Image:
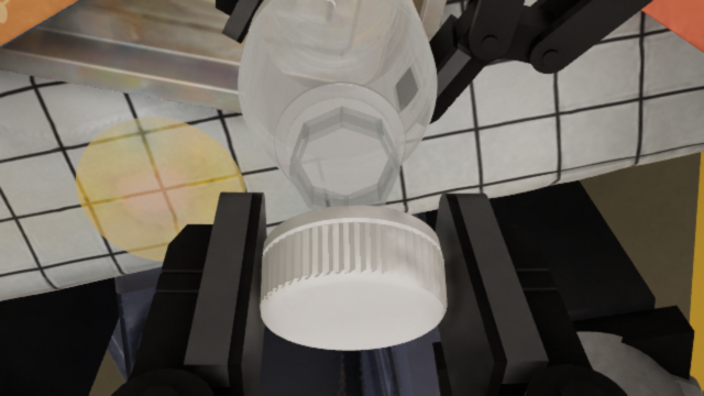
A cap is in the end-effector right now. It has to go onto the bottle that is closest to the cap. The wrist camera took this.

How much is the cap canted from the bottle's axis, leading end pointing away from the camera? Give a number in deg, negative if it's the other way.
-26

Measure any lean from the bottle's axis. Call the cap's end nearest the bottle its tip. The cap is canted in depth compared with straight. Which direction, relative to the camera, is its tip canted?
Toward the camera

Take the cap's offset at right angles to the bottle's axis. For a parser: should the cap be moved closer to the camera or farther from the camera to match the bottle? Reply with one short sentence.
It should be moved farther from the camera.

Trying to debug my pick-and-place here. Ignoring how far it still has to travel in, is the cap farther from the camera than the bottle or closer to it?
Closer

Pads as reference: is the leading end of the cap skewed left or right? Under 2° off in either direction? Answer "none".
none
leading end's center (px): (351, 251)
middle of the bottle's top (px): (345, 172)
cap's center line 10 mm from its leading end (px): (353, 307)
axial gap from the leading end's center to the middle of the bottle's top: 39 mm
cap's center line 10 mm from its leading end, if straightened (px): (353, 289)
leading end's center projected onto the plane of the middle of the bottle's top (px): (345, 145)
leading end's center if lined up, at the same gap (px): (351, 282)
